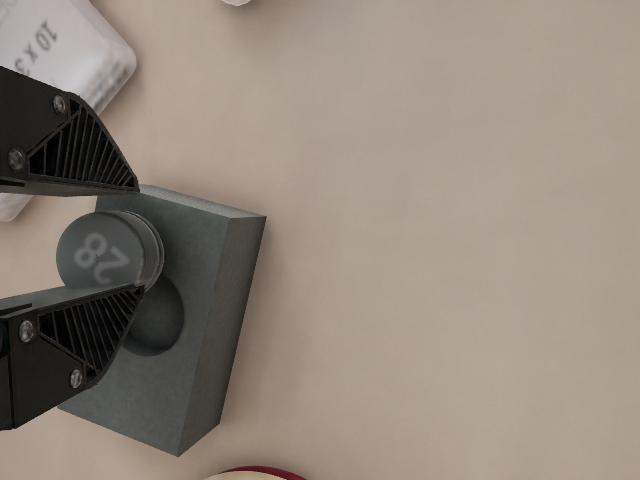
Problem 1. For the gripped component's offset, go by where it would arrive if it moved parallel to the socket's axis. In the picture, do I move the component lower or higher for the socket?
Move it lower in the picture.

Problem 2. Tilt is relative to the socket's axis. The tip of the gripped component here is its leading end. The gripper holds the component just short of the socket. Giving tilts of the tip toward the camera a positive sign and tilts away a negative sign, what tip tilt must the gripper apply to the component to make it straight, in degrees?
+12°

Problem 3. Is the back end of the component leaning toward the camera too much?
Yes

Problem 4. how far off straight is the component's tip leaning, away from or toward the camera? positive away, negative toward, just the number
+12°
